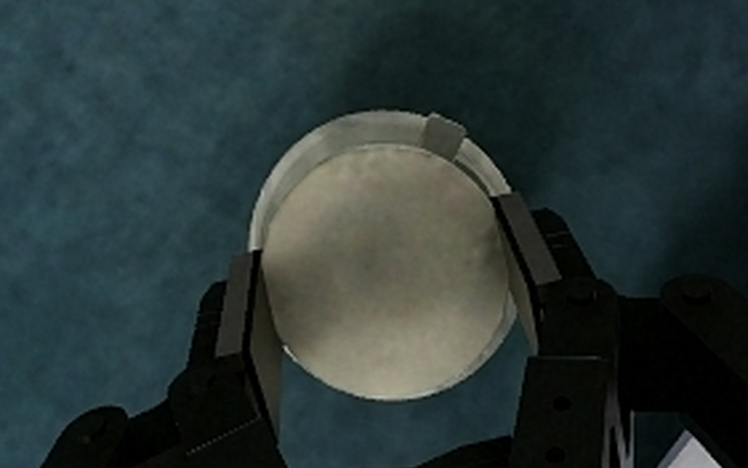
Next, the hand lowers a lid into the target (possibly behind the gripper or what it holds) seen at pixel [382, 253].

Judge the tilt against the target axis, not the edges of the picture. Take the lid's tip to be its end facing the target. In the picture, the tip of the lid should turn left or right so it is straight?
right
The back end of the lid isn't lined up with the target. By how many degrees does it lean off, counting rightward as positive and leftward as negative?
+9.6°
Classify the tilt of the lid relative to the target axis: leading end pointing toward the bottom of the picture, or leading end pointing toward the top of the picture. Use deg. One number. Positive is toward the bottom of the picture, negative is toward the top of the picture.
-4.0
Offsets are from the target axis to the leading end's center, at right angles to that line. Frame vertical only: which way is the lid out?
Toward the top
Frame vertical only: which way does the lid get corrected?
Toward the bottom
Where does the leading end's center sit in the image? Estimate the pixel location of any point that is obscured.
(384, 251)
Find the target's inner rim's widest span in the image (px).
268
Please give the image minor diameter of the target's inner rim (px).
253
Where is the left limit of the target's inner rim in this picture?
(257, 249)
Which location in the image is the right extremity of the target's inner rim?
(515, 257)
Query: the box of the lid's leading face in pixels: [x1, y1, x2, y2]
[274, 140, 495, 363]
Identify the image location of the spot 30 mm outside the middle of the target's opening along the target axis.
(362, 274)
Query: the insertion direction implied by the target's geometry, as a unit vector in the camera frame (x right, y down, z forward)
[0.17, 0.12, 0.98]
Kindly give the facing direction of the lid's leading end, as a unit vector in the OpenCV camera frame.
[0.01, 0.05, 1.00]
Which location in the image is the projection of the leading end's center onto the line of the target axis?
(371, 264)
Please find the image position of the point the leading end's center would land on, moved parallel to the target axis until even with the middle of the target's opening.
(395, 240)
